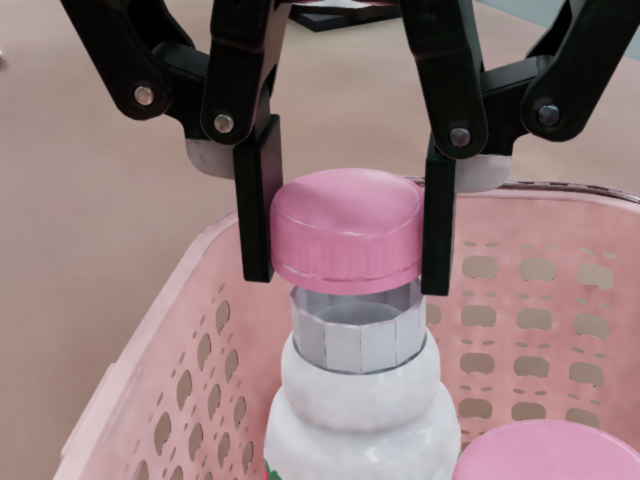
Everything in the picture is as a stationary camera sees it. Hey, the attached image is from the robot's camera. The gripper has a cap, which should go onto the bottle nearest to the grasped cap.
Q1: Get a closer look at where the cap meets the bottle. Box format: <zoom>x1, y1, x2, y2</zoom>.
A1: <zoom>200, 130, 490, 420</zoom>
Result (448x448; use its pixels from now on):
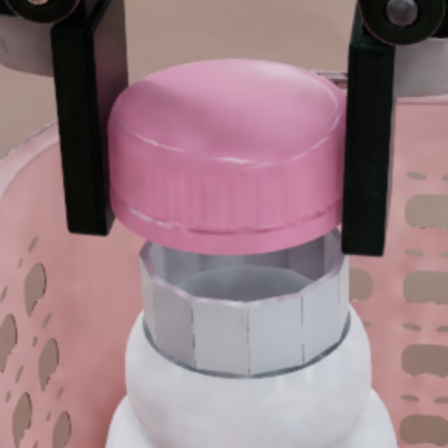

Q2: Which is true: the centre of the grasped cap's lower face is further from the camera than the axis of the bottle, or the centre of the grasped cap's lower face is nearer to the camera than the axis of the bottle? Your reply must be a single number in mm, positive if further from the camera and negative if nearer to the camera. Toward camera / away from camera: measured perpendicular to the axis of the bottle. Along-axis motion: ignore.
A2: 3.0

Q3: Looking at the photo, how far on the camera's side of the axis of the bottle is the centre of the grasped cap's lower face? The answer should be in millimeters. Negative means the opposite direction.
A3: -3.0

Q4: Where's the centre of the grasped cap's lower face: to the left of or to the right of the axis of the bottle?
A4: Left

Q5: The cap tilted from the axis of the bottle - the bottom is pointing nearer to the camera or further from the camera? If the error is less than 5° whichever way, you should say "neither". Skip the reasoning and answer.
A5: neither

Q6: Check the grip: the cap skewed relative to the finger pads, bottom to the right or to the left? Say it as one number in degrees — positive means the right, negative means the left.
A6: 1

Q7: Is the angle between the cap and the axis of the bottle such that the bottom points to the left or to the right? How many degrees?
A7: 0°
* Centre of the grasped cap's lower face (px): (232, 193)
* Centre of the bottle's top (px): (243, 247)
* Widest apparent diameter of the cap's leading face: 245 px
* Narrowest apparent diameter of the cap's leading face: 114 px
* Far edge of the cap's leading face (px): (231, 139)
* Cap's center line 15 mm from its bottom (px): (230, 110)
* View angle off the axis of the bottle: 59°
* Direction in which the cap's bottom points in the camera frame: [0.03, 0.89, 0.45]
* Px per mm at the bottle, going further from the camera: 3.2
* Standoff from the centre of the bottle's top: 8.7 mm
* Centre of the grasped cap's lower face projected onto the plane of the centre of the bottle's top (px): (233, 238)
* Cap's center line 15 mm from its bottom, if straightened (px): (230, 111)
